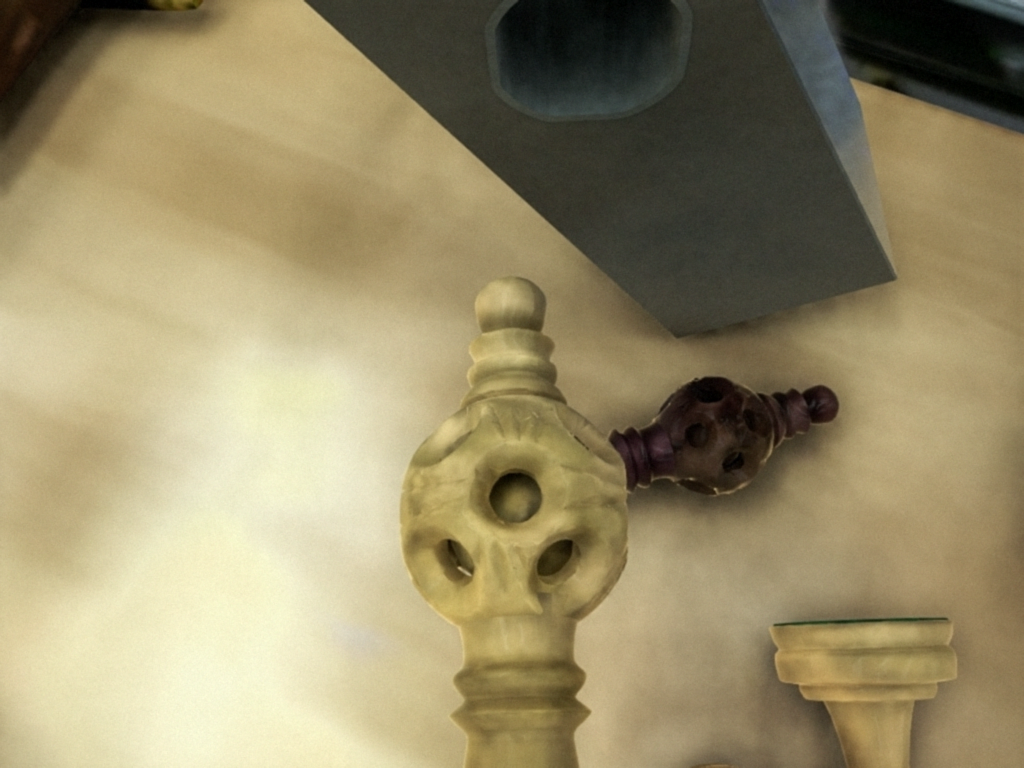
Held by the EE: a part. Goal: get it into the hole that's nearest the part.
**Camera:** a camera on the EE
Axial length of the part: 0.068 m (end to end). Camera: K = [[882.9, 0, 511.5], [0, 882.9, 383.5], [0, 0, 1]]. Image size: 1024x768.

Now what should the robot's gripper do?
Shift the part 0.010 m to the right and 0.003 m further from the camera. Then guide it straight in.
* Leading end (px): (510, 282)
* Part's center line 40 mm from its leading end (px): (523, 678)
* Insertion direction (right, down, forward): [-0.02, -0.92, 0.39]
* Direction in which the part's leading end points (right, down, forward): [-0.03, -0.92, 0.39]
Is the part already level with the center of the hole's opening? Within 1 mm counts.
No
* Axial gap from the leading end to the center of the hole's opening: 0.033 m
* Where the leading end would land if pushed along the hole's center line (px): (505, 42)
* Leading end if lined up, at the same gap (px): (603, 290)
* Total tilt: 1°
